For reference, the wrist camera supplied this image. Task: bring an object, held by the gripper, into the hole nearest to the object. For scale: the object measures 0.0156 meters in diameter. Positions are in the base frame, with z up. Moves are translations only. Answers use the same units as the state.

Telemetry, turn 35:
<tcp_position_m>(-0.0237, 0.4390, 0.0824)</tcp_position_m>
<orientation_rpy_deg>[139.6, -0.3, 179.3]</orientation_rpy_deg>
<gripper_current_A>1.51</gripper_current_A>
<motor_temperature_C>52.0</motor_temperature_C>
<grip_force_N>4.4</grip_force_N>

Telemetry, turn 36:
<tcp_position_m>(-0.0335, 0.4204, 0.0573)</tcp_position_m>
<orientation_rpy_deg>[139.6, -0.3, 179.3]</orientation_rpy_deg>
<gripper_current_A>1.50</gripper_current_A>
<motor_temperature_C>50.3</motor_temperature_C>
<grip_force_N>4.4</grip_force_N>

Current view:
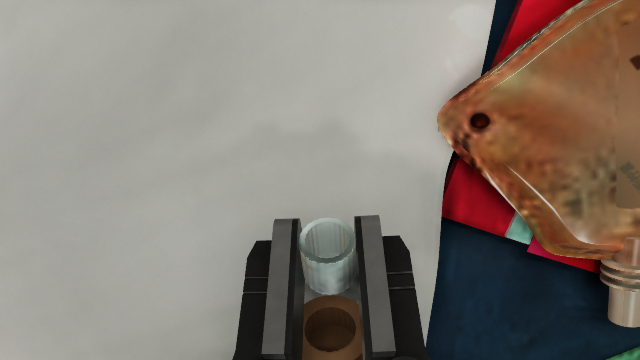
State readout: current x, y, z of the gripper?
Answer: (-0.0335, 0.4204, 0.0573)
